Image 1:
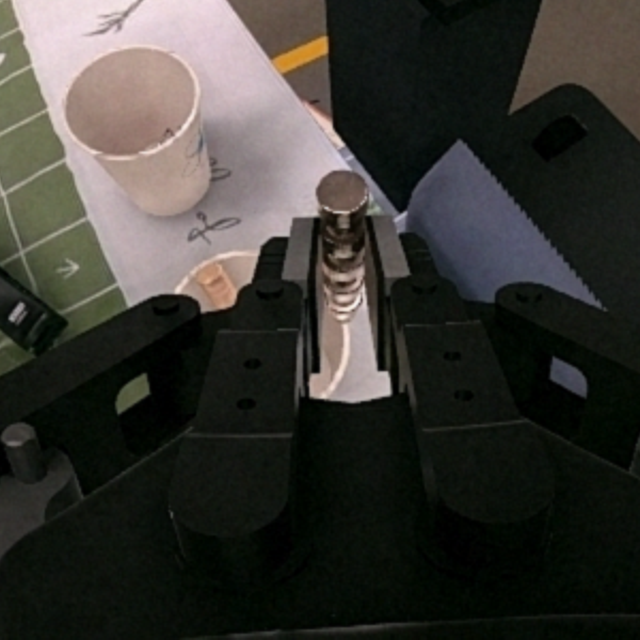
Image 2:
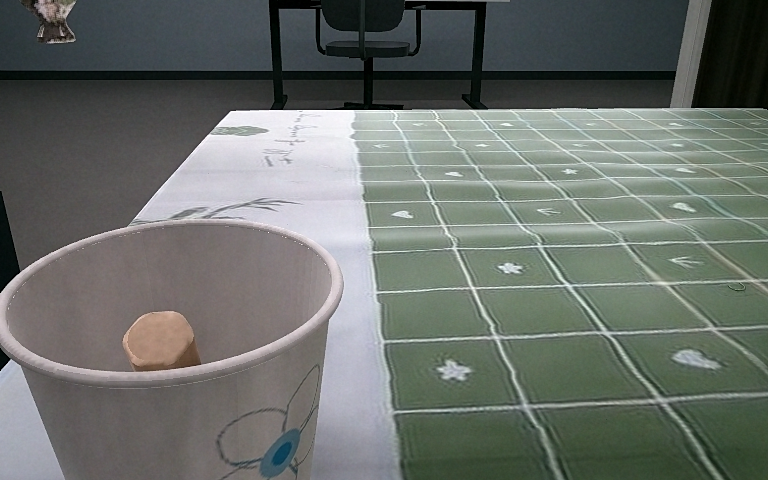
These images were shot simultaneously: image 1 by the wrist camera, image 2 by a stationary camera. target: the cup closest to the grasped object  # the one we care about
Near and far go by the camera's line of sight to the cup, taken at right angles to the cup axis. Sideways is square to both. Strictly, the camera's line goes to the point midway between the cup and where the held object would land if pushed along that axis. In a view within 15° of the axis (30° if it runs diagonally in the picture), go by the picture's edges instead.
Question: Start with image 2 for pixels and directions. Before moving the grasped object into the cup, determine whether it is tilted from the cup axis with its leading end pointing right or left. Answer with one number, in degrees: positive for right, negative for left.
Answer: 1.6
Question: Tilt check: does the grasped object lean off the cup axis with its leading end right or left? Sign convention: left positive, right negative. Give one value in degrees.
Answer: -1.6
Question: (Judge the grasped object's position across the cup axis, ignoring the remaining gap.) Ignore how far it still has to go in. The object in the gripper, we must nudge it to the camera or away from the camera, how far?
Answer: To the camera, 33 mm.
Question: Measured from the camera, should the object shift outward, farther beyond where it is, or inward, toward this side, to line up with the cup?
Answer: Inward
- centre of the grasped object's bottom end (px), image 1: [343, 312]
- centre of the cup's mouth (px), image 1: [252, 334]
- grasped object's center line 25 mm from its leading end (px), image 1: [343, 284]
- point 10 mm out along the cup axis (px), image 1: [248, 327]
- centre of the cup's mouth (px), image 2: [182, 276]
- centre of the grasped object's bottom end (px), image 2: [57, 41]
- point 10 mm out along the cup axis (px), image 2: [177, 235]
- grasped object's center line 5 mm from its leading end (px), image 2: [52, 18]
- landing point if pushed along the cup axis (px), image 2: [92, 236]
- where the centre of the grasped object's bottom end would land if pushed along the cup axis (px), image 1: [346, 350]
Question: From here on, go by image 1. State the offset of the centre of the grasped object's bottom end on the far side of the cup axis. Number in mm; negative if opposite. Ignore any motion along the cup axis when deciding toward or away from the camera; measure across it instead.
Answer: -18
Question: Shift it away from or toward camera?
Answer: Away
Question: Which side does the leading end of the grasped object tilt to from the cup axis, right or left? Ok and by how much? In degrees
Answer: 1.4° left
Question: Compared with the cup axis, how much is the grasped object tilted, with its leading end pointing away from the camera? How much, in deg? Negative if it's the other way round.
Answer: -0.7
